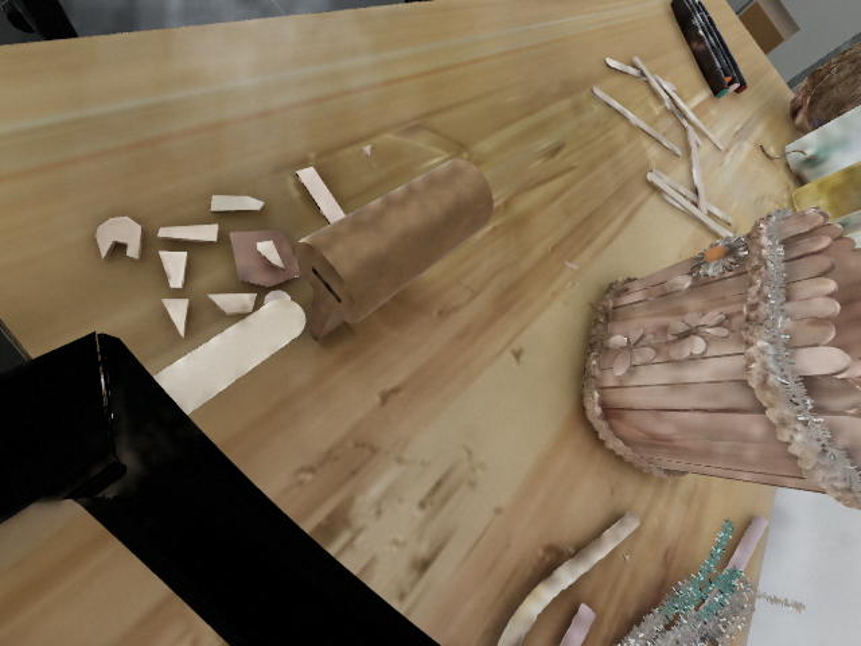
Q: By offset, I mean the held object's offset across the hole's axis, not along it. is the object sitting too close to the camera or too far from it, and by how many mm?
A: too far from the camera, 4 mm
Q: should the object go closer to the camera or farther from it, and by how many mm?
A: closer to the camera, 4 mm
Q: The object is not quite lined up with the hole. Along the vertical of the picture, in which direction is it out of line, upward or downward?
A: Downward
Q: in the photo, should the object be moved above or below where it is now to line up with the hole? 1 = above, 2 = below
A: 1
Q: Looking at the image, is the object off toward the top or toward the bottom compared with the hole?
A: It's off toward the bottom of the image.
